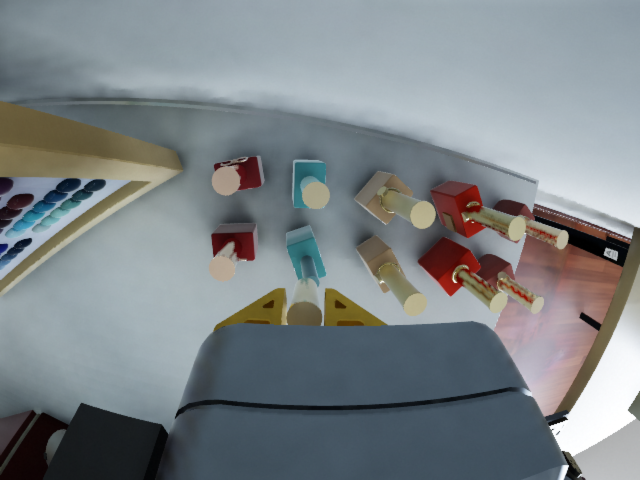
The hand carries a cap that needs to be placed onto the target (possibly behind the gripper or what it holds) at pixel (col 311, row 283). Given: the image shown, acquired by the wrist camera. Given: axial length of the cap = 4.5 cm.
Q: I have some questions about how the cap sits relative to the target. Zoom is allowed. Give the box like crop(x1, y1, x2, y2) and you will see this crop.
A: crop(260, 240, 360, 340)
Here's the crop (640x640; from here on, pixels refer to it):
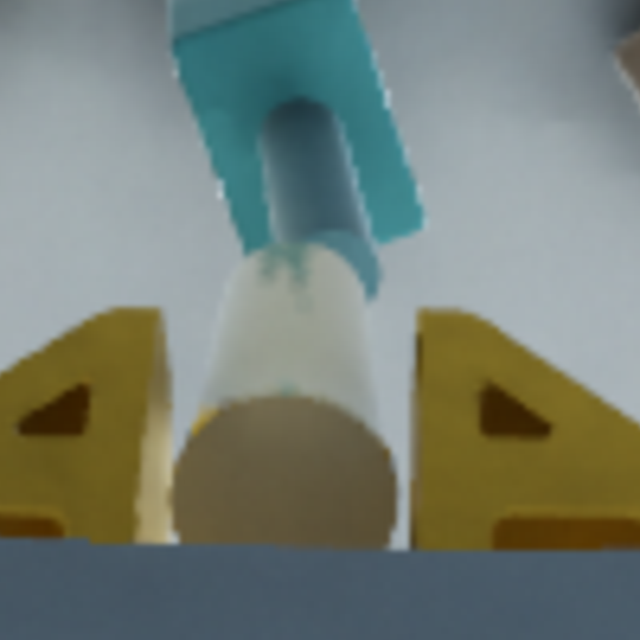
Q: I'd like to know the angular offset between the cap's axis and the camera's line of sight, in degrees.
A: 16 deg
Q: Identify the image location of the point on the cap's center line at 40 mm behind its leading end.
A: (285,476)
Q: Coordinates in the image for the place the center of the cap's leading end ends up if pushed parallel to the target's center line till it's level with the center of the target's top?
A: (284,255)
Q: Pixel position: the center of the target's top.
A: (330,277)
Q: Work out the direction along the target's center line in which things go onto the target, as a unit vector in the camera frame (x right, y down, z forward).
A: [-0.11, -0.27, 0.96]
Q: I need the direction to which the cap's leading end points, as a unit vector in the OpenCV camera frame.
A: [-0.03, -0.12, 0.99]
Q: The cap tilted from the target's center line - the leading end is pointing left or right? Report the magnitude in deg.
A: Right, 3 deg
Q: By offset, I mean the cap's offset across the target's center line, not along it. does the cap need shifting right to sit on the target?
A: yes
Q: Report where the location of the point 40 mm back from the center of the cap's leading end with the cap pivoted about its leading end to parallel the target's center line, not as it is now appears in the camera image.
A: (336,557)
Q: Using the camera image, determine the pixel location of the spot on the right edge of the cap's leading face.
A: (367,298)
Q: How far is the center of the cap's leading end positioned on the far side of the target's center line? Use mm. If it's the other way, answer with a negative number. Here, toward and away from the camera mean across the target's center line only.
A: -3.0
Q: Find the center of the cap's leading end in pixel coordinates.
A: (294,311)
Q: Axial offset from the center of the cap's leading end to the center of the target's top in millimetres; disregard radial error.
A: 12.3 mm
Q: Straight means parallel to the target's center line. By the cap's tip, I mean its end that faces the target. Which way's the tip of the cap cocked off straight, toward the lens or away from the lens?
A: Away
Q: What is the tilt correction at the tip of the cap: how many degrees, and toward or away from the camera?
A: 9° toward the camera
